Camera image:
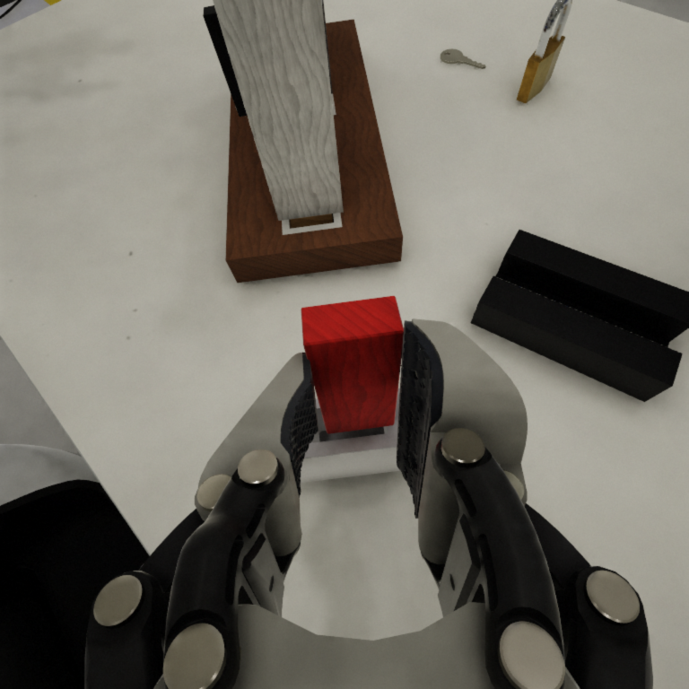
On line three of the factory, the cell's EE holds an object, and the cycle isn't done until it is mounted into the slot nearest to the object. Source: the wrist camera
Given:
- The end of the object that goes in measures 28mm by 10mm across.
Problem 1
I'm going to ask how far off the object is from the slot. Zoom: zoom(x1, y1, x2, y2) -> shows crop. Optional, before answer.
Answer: zoom(270, 290, 460, 480)
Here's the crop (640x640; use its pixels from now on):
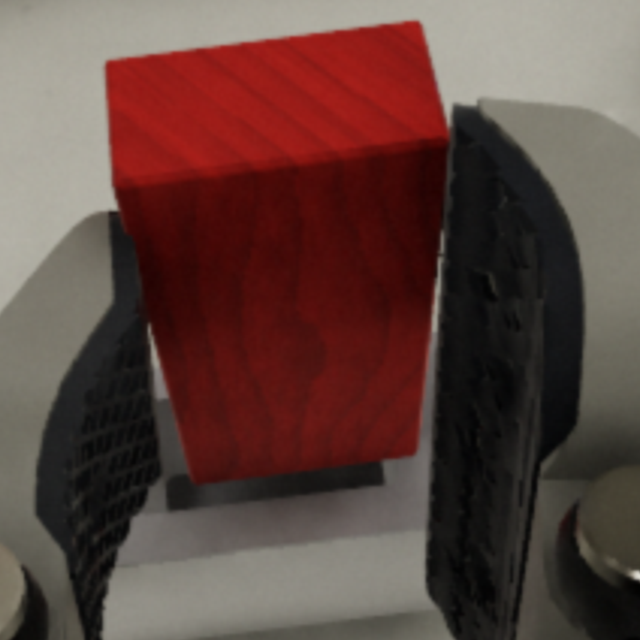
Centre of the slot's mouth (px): [262, 442]
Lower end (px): [302, 454]
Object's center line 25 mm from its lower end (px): [294, 352]
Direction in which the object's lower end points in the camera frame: [0.07, 0.60, 0.80]
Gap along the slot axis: 0.9 mm
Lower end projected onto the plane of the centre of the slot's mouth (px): [303, 456]

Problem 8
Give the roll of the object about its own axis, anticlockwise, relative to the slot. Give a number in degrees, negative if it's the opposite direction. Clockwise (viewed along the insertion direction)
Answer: 1

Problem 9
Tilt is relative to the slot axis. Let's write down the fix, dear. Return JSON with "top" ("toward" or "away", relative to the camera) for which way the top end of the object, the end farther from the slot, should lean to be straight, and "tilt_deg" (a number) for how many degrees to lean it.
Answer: {"top": "toward", "tilt_deg": 10}

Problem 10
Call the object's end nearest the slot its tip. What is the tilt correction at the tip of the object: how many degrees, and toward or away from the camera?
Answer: 10° away from the camera

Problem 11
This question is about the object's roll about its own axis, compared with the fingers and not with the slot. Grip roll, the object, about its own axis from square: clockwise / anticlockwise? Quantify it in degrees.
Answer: 6 degrees anticlockwise

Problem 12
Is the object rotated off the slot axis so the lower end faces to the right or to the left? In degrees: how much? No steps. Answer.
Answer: 2 degrees left

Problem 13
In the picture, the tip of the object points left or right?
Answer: left

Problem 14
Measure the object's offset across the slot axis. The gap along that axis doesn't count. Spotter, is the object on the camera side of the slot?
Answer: Yes

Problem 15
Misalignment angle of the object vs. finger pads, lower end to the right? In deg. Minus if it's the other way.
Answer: 1
